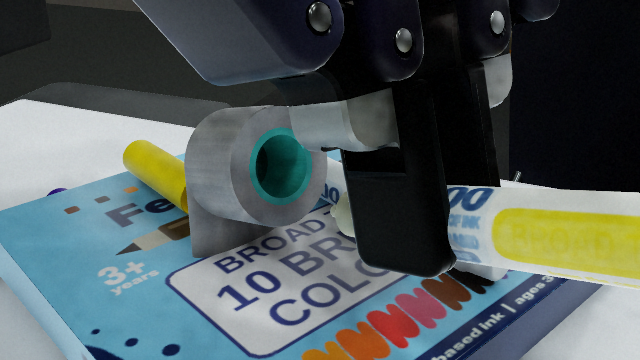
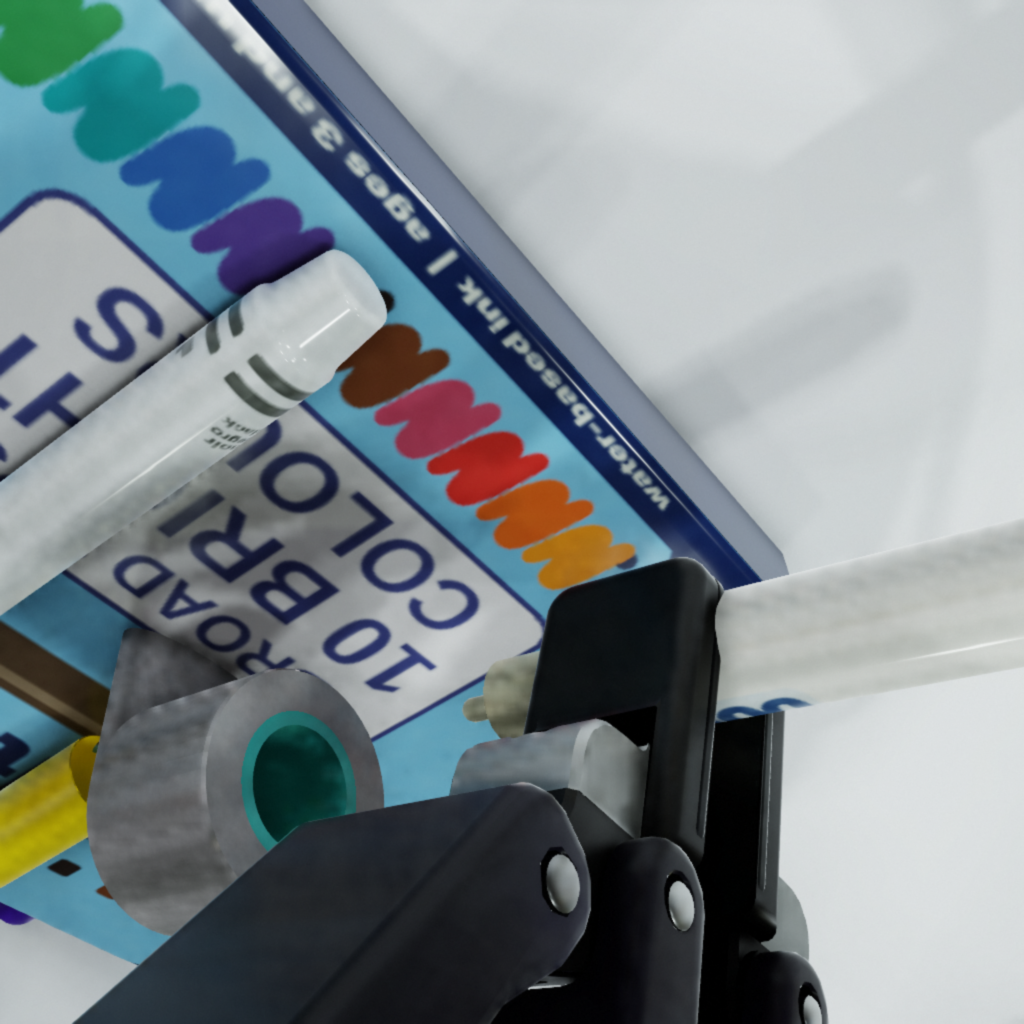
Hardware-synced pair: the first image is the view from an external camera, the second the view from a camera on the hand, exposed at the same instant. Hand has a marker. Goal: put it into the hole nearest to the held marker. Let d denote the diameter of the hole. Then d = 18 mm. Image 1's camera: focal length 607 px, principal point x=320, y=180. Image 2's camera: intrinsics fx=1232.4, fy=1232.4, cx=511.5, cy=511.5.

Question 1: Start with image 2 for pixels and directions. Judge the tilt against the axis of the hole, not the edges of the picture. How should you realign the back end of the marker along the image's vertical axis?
Tilt it up
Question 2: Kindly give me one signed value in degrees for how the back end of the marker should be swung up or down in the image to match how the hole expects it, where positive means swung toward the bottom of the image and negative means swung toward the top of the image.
-2°
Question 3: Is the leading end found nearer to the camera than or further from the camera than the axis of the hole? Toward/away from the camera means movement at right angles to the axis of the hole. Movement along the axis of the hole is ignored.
Further
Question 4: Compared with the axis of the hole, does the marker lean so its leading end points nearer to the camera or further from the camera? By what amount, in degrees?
Further, 1 deg
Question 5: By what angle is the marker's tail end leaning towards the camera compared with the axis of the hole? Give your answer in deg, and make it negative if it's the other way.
1
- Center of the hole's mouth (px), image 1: x=282, y=166
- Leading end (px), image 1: x=332, y=210
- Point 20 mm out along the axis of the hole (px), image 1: x=328, y=169
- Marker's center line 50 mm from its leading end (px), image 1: x=503, y=227
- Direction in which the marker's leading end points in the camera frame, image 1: [-0.63, -0.02, 0.78]
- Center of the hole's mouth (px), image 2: x=301, y=788
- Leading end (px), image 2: x=465, y=711
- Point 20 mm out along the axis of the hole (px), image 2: x=407, y=762
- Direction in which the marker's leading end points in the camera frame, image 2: [-0.79, 0.26, 0.55]
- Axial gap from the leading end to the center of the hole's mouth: 24 mm
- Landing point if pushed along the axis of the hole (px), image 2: x=338, y=745
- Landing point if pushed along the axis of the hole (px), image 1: x=276, y=202
